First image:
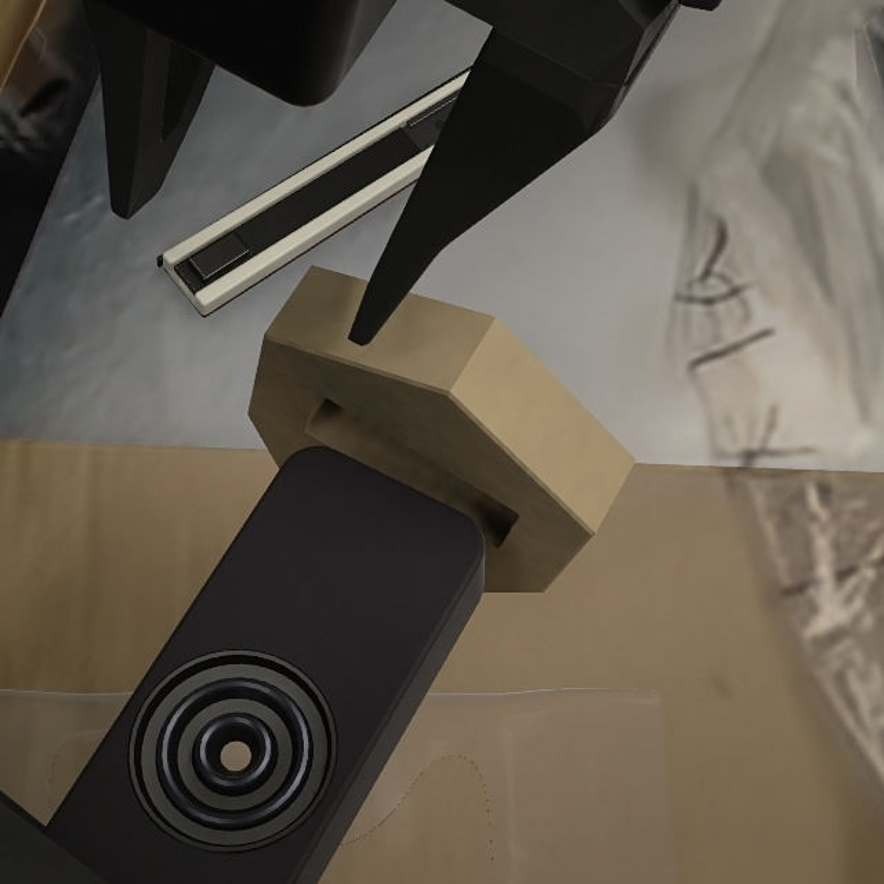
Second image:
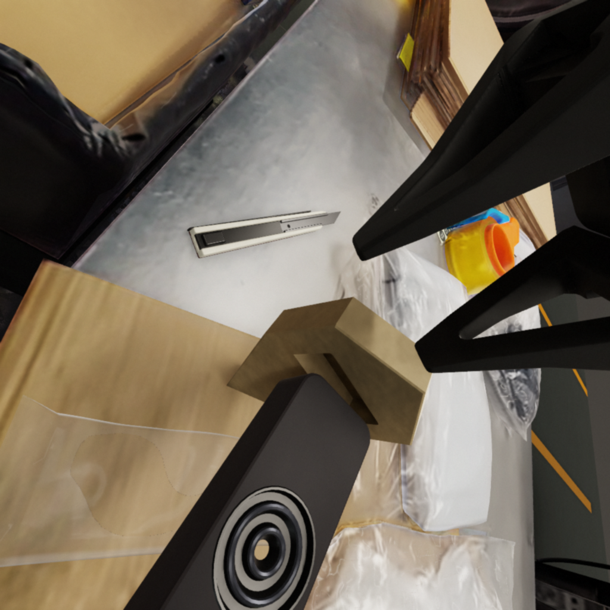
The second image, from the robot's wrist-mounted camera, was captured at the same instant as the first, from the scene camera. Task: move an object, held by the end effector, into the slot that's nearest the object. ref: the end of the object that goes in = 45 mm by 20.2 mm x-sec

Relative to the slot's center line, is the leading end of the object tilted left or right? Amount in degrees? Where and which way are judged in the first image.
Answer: 0°
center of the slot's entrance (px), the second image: (337, 390)
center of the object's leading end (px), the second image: (330, 400)
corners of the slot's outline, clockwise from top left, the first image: (315, 391), (522, 515), (498, 548), (303, 431)
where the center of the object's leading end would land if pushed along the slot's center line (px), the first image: (414, 479)
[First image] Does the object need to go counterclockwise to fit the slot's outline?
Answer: No
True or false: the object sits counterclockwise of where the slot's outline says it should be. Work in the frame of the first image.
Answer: True.
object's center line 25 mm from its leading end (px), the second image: (305, 449)
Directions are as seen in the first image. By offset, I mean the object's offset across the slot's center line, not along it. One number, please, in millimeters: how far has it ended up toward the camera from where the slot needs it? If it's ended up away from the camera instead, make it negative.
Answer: -1.9 mm
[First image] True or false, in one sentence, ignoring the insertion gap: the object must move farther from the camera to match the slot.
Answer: False, it must not move farther from the camera.
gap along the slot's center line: 5.0 mm
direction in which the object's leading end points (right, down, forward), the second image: [0.46, -0.62, 0.64]
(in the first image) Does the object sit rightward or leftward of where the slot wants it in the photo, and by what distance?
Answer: Rightward, 1.5 mm
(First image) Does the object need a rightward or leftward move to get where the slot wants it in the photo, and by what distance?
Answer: Leftward, 1.5 mm
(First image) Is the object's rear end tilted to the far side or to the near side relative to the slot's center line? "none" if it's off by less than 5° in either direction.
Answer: none
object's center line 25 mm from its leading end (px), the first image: (339, 599)
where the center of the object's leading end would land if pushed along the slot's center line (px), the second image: (335, 392)
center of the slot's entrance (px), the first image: (409, 472)
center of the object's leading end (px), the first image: (401, 498)
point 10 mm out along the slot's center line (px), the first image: (385, 512)
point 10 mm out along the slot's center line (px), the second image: (327, 407)
